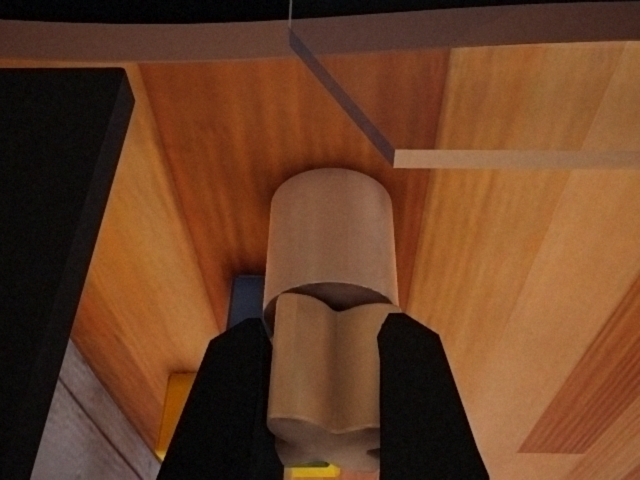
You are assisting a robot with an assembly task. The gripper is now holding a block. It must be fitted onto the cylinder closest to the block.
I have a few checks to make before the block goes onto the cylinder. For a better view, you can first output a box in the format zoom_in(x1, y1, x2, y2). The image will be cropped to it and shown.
zoom_in(150, 190, 440, 480)
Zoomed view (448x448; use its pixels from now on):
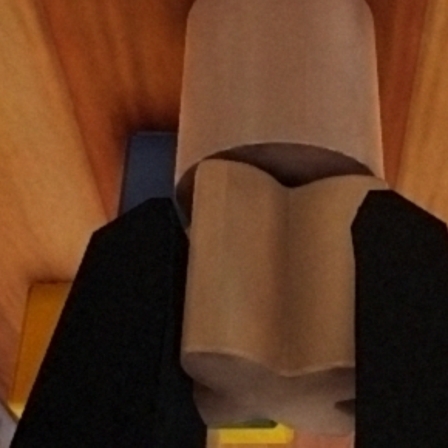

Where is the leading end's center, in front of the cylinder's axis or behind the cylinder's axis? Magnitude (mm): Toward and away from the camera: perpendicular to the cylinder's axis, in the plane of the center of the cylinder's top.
1 mm in front

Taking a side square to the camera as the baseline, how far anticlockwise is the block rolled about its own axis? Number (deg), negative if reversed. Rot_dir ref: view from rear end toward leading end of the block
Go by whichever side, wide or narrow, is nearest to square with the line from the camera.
-10

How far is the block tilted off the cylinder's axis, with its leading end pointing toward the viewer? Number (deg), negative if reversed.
-1
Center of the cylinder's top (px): (279, 200)
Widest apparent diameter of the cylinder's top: 211 px
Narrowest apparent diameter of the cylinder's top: 104 px
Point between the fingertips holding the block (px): (276, 238)
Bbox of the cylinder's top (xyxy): [174, 143, 385, 248]
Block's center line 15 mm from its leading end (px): (276, 318)
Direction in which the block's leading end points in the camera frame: [0.03, -0.79, 0.61]
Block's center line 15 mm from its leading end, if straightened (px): (277, 319)
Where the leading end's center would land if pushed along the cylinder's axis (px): (279, 197)
